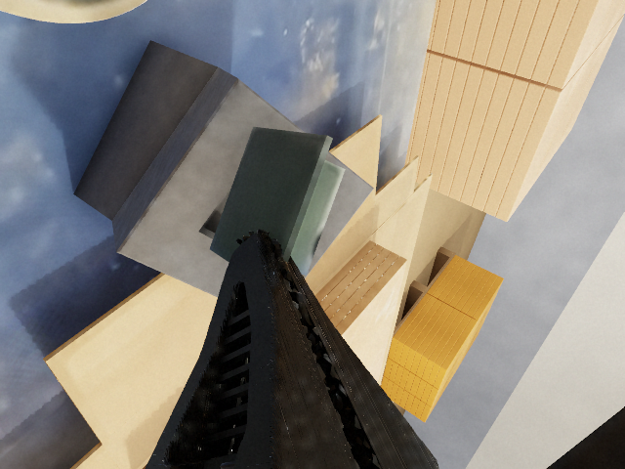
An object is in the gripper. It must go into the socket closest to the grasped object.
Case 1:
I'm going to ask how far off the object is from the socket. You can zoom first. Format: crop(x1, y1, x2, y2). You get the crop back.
crop(150, 10, 510, 370)
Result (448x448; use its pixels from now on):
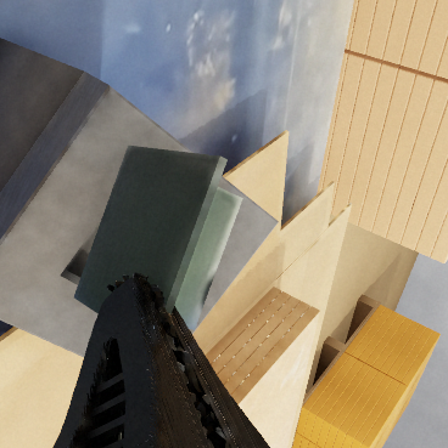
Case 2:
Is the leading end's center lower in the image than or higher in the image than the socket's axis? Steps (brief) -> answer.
Leading end at [161, 244], socket at [147, 252]
Gap along the axis ≈ 30.2 mm
Pushed straight in, it lands at [131, 211]
Its miss has a component of 43.4 px up in the image
Scale that way ≈ 2.63 px/mm
Offset = 43.4 / 2.63 = 16.5 mm
Answer: Higher
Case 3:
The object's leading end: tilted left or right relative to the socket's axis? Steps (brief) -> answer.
Leading end at [161, 244]
30 mm back along its center line: [221, 265]
If it were straight, that would be at [202, 287]
The difference has a component of 20.8 px right
At about 3.58 px/mm, that's 20.8 / 3.58 = 5.8 mm
Its rear end leans asin(5.8 / 30) = 11° that way, so its leading end points left
Answer: Left
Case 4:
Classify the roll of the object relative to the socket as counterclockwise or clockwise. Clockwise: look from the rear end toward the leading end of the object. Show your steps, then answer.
Across its leading end, its midline runs from [136, 314] to [187, 173]
Matched to the socket, that would run from [125, 309] to [197, 179]
So it's rolled about 11° counterclockwise
Answer: Counterclockwise
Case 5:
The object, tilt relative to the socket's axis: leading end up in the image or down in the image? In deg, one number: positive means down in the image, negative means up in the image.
9
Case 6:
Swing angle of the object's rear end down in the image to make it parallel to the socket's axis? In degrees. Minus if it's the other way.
9
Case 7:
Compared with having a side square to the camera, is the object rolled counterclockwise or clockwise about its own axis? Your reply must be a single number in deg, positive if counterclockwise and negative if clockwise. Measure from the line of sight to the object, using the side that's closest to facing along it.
0
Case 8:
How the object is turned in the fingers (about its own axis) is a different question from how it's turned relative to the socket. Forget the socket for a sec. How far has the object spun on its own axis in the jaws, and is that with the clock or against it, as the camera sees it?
2 degrees with the clock
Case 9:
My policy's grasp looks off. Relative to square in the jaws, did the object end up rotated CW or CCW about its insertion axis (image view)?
CW
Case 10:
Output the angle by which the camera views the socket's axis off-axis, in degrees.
30°
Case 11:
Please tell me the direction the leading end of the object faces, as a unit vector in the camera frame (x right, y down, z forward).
[-0.57, -0.24, 0.79]
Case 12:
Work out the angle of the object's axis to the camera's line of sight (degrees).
33°
